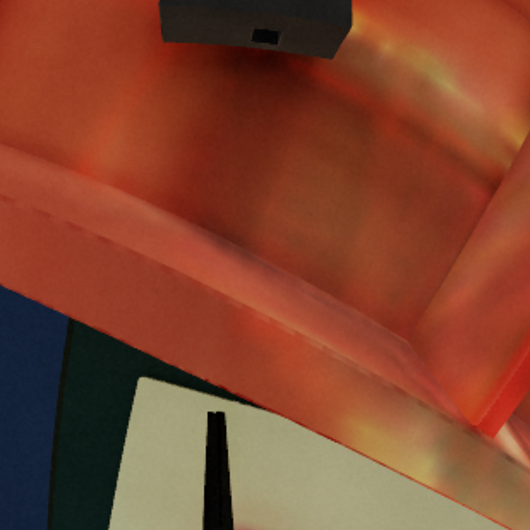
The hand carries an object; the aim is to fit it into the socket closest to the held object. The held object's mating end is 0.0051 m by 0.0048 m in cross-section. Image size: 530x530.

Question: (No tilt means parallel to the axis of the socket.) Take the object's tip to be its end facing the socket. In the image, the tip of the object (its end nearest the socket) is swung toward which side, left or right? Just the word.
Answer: left

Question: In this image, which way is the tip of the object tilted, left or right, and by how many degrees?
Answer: Left, 4.0 degrees

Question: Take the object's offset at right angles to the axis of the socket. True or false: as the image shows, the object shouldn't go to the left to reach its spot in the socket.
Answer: True

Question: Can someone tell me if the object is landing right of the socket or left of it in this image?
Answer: It's landing left of it.

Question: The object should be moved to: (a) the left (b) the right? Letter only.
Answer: b

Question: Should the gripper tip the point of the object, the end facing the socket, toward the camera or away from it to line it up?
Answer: Toward the camera

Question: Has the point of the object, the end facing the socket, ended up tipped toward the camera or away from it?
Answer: Away from it

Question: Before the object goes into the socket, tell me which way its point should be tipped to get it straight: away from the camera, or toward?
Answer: Toward
